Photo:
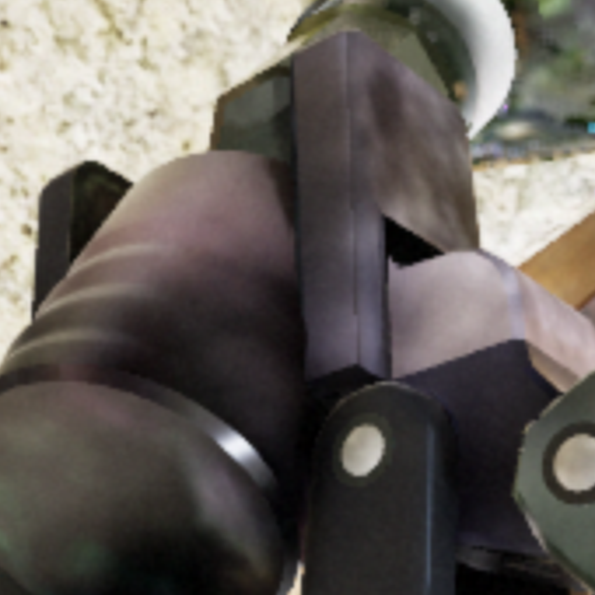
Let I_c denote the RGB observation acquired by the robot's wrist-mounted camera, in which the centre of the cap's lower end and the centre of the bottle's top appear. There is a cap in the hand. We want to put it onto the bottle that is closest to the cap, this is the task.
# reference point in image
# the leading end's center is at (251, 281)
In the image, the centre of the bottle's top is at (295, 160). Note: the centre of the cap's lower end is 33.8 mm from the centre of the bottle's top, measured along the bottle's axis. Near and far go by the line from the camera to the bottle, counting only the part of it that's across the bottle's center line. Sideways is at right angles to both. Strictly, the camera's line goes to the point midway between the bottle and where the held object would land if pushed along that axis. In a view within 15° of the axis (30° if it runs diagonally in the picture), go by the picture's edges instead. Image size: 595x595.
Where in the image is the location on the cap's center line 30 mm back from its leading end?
(136, 484)
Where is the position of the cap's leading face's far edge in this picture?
(170, 358)
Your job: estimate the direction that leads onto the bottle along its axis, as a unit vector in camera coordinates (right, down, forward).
[0.35, -0.37, 0.86]
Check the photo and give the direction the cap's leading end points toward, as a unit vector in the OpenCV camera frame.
[0.27, -0.51, 0.82]
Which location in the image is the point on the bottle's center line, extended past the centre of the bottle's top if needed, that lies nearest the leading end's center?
(173, 275)
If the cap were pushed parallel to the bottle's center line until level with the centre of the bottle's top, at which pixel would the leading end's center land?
(361, 164)
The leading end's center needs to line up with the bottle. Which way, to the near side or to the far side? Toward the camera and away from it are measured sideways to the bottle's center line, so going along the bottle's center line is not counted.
Far side
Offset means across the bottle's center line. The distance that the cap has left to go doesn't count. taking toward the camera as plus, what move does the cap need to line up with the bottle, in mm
-6 mm
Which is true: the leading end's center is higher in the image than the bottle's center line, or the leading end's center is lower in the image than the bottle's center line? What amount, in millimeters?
Lower, 6 mm
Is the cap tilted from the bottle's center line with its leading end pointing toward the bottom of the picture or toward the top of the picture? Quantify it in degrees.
Up, 9°
